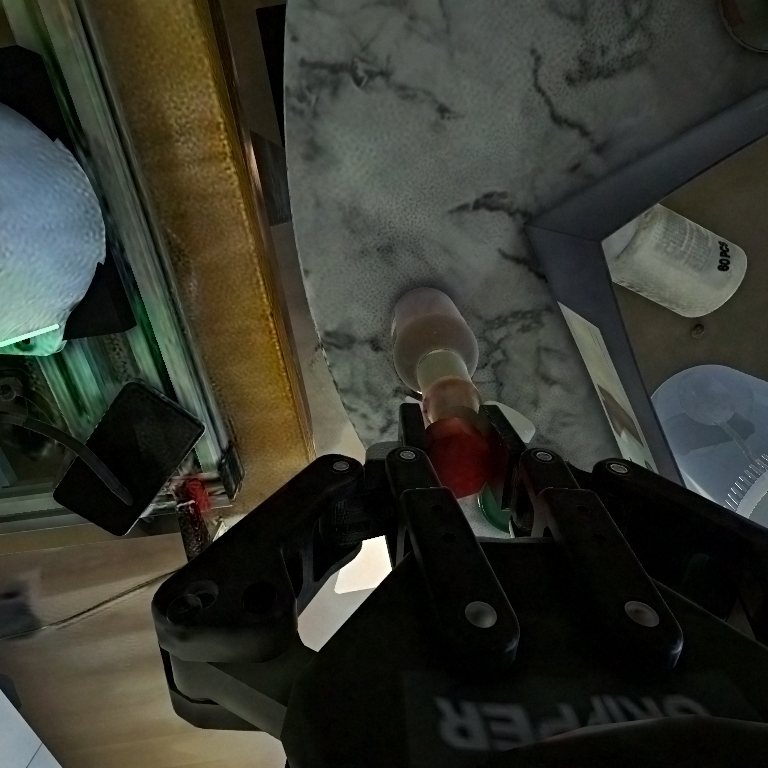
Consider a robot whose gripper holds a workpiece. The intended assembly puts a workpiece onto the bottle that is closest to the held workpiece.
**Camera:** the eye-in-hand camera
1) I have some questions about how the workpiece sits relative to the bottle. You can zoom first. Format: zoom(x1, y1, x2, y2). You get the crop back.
zoom(370, 360, 490, 480)
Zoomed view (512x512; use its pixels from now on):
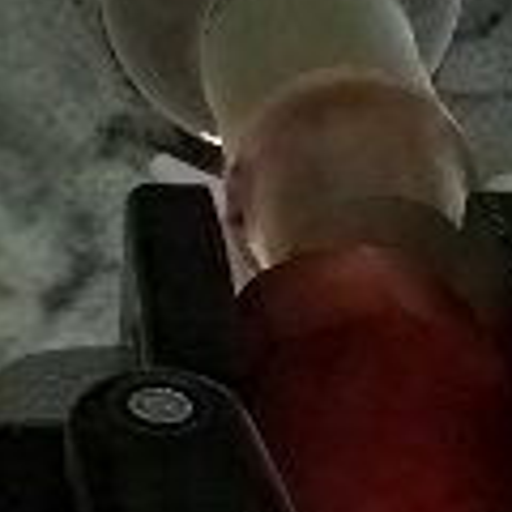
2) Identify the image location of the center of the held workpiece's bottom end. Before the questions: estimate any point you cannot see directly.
(341,379)
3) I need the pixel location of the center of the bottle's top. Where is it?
(379,283)
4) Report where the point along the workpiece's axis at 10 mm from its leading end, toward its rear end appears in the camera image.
(362,432)
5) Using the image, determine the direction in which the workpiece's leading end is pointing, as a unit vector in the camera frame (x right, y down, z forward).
[-0.03, -0.29, 0.96]
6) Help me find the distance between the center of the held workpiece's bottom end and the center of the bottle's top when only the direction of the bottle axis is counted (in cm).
1.84 cm
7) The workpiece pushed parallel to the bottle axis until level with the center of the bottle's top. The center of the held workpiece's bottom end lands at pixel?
(315,278)
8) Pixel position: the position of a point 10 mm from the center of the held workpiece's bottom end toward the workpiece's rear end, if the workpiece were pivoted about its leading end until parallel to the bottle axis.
(357,443)
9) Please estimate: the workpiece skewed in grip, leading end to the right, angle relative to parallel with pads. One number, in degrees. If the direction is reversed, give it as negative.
0
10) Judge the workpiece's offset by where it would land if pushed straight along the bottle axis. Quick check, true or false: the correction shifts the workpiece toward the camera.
False
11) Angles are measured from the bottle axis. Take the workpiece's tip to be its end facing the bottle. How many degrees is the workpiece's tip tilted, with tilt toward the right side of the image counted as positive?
-4°
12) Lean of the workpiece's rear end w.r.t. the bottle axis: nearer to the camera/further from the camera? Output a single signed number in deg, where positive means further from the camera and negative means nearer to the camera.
-5
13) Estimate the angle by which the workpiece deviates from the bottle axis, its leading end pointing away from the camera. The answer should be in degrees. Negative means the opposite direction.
5
